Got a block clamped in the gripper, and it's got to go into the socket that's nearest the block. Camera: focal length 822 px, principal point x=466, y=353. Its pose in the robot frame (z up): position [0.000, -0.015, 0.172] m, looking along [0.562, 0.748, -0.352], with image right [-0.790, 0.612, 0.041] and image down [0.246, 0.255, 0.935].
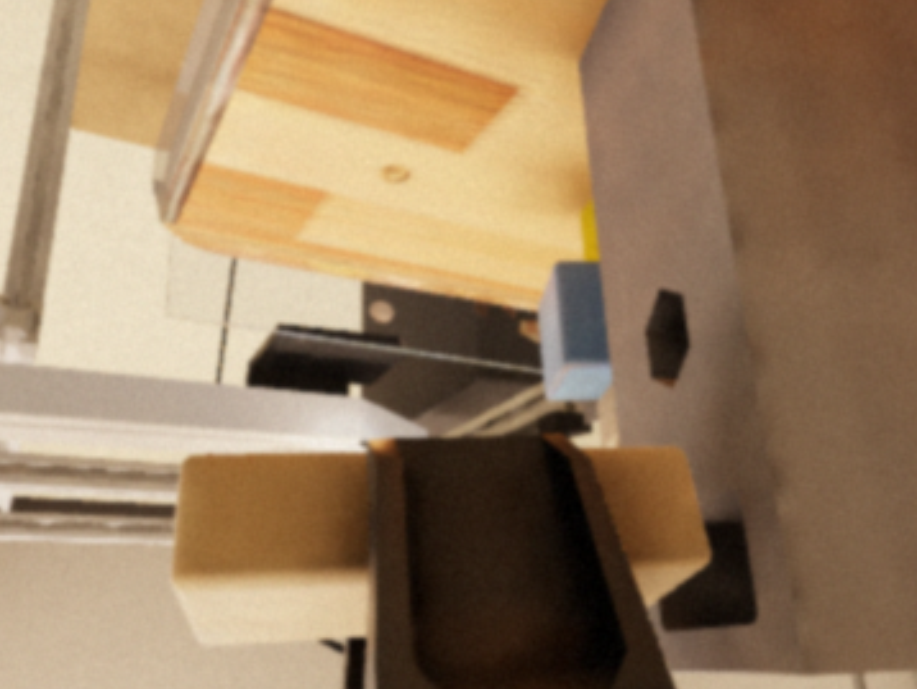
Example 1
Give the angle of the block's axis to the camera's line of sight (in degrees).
66°
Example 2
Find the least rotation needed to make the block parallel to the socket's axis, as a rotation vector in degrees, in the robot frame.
[1, 1, 0]
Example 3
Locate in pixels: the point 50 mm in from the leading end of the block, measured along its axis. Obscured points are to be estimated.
x=285, y=552
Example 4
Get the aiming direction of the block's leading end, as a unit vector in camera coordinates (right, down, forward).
[0.98, 0.01, 0.19]
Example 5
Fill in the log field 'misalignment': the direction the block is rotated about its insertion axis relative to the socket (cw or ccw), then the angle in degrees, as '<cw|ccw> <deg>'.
ccw 11
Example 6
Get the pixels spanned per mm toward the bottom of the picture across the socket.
7.1
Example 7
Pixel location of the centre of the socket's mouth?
x=696, y=565
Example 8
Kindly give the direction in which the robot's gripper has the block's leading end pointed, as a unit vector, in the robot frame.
[-0.66, 0.75, -0.02]
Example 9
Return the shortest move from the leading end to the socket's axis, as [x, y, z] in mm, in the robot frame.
[6.2, 5.6, 2.9]
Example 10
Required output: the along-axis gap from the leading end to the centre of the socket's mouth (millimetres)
8.9 mm
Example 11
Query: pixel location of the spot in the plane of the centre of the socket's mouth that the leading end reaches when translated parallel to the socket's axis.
x=720, y=537
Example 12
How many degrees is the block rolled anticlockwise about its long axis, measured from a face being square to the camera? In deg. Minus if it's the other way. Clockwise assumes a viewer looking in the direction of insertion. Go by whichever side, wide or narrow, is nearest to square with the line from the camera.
18
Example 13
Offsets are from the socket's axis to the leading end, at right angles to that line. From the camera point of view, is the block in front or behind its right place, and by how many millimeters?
In front, 7.9 mm
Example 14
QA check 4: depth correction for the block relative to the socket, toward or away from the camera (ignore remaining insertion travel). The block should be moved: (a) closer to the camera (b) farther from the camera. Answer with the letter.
b
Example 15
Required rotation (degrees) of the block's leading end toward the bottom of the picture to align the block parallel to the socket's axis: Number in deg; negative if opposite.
1
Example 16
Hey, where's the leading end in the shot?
x=659, y=538
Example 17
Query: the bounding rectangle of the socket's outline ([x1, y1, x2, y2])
[649, 485, 759, 632]
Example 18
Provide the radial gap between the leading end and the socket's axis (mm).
8.8 mm
